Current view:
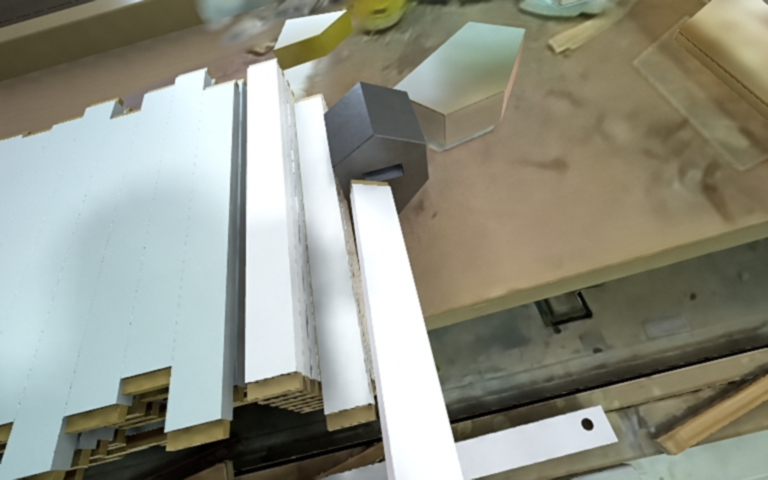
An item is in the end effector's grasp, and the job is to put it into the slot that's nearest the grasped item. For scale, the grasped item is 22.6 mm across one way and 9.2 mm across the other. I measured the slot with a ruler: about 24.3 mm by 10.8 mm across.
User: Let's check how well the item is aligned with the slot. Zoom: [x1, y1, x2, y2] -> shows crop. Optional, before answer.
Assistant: [290, 100, 470, 280]
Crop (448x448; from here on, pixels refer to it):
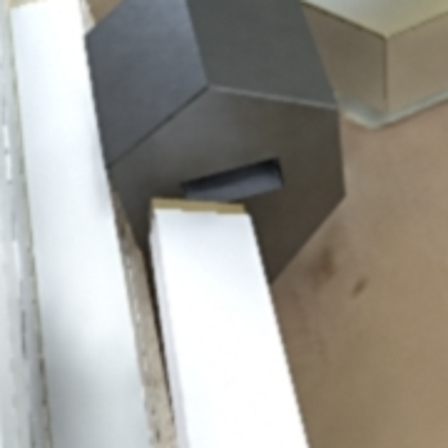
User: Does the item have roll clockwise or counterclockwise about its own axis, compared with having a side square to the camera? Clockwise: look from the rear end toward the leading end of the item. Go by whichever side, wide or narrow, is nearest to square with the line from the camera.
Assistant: clockwise
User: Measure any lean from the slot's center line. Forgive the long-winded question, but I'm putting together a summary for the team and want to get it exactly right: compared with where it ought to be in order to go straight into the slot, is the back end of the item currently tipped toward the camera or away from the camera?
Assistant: Toward
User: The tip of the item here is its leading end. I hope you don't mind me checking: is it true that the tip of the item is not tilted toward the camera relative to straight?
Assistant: Yes
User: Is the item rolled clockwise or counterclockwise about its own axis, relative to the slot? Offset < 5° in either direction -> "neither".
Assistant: clockwise
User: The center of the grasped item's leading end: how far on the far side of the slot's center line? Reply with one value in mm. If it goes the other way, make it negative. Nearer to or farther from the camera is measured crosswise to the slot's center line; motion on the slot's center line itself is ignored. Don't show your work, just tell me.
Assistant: 1.1
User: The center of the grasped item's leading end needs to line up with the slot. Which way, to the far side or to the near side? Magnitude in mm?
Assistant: near side, 1.1 mm
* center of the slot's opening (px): (232, 185)
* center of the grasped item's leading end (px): (196, 208)
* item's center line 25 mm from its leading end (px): (209, 280)
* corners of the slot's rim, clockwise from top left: (179, 183), (278, 156), (283, 186), (188, 211)
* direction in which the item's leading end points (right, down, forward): [-0.15, -0.74, 0.65]
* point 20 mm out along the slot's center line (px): (249, 248)
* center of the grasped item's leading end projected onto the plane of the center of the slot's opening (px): (193, 198)
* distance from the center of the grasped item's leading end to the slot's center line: 10.0 mm
